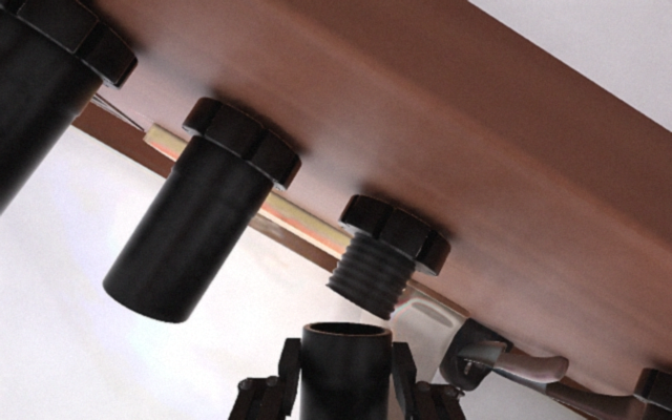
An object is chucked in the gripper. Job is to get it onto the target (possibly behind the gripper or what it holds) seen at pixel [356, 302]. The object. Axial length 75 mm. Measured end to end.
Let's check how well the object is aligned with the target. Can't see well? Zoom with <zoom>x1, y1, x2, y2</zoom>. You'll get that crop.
<zoom>200, 230, 390, 420</zoom>
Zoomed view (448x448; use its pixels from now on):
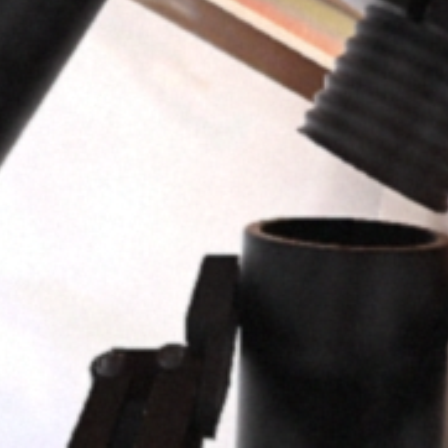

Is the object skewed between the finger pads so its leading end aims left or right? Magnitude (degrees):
0°

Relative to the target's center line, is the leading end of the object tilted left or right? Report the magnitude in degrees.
left, 27°

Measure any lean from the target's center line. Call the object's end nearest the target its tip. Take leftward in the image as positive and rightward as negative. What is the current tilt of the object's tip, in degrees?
27°
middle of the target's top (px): [369, 171]
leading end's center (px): [348, 231]
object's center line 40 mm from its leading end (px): [339, 442]
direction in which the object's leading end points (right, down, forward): [0.05, -0.98, 0.17]
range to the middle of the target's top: 18.2 cm
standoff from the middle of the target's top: 12.6 mm
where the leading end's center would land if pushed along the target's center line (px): [378, 176]
